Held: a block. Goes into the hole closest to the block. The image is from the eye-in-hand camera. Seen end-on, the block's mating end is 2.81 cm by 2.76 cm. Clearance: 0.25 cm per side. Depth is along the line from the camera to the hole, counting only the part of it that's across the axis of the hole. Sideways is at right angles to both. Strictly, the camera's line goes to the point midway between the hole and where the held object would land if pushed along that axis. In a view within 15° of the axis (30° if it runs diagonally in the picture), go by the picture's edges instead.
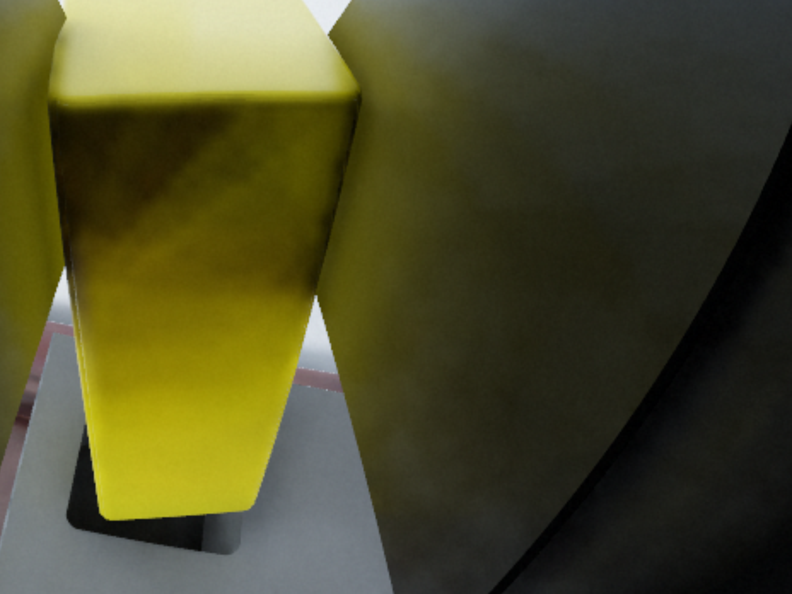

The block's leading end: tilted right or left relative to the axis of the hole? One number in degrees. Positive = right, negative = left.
11.2

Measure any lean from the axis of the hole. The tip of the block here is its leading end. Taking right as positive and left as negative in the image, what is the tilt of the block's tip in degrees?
11.2°

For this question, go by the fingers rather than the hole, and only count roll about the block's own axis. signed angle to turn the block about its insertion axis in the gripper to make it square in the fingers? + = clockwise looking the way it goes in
+7.1°

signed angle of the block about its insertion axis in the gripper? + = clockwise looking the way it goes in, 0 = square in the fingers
-7.1°

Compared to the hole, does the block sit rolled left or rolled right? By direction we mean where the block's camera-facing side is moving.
Right

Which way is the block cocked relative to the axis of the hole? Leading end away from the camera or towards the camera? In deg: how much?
Towards, 0.2 degrees

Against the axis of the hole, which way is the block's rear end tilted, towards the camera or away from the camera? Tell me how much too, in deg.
Away, 0.2 degrees

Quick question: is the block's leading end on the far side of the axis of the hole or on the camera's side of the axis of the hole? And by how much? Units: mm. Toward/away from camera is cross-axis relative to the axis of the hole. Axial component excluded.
Far side, 0.2 mm

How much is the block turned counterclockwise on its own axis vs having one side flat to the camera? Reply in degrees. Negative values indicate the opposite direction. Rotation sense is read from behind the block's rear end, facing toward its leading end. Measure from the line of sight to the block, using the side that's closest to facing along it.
8.5
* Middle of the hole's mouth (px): x=163, y=463
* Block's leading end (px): x=171, y=450
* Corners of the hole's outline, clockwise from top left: x=95, y=374, x=249, y=405, x=239, y=557, x=63, y=526
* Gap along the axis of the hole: 5.8 mm
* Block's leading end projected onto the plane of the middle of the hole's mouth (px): x=165, y=462
